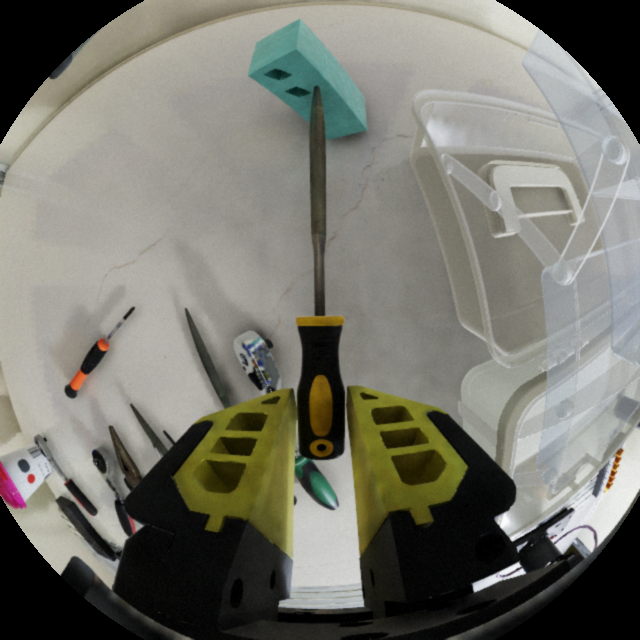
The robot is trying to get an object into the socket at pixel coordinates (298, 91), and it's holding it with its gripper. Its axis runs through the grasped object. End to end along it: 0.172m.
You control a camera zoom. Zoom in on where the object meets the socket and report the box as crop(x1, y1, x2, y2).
crop(270, 40, 390, 160)
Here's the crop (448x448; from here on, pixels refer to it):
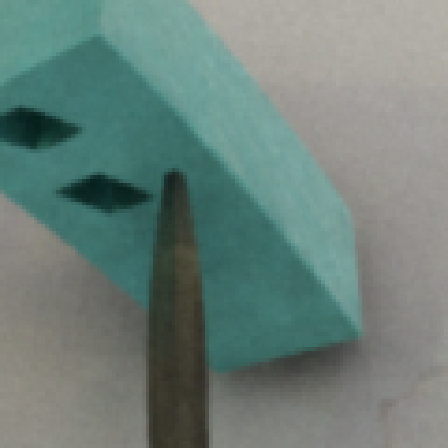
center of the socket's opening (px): (105, 194)
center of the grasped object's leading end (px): (174, 172)
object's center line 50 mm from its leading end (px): (177, 438)
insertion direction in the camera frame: [0.01, -0.99, -0.11]
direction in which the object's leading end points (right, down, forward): [-0.01, -1.00, -0.03]
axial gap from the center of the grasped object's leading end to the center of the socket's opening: 3 mm
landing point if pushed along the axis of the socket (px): (174, 161)

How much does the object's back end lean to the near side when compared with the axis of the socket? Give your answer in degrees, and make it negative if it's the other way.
4

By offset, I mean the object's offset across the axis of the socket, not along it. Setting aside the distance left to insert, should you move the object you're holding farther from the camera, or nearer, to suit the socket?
Farther
